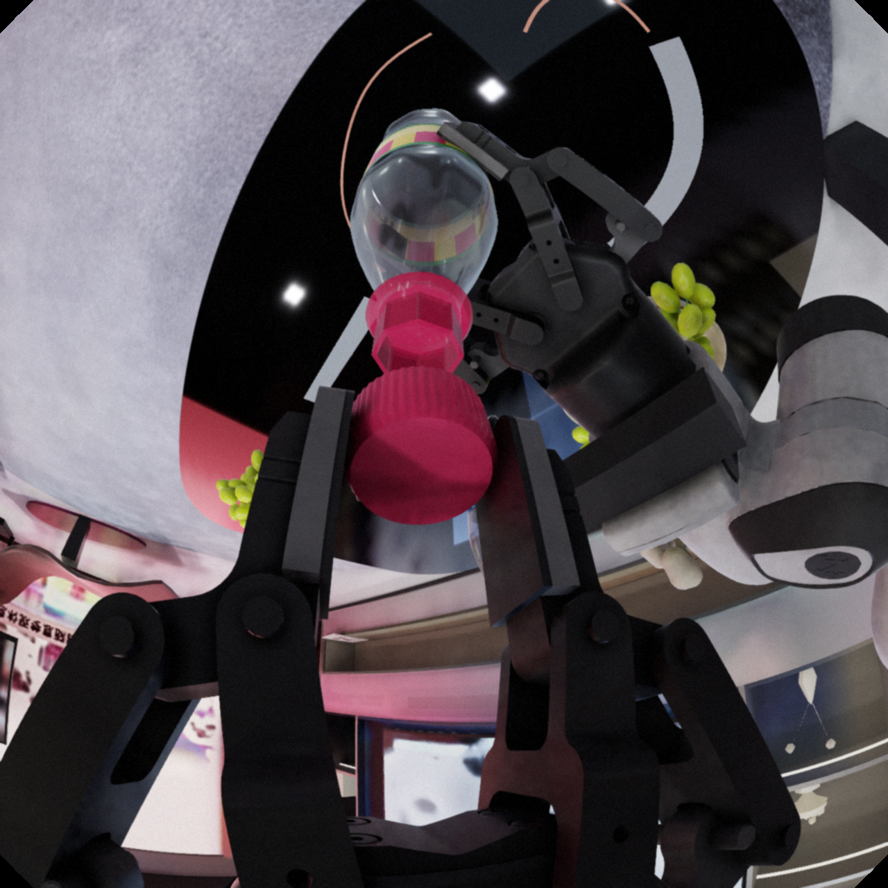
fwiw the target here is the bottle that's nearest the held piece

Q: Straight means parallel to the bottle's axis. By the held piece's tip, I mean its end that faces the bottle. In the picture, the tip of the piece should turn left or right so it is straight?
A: right
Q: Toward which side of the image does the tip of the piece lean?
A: Left
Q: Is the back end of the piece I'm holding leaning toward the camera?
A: Yes.
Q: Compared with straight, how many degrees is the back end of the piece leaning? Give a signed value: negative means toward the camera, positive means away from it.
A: -17°
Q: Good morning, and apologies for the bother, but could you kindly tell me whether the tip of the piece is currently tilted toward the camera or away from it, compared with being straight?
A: Away
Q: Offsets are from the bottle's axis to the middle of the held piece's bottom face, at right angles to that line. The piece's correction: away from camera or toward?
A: Away from the camera.
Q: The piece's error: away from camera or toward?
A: Toward the camera.
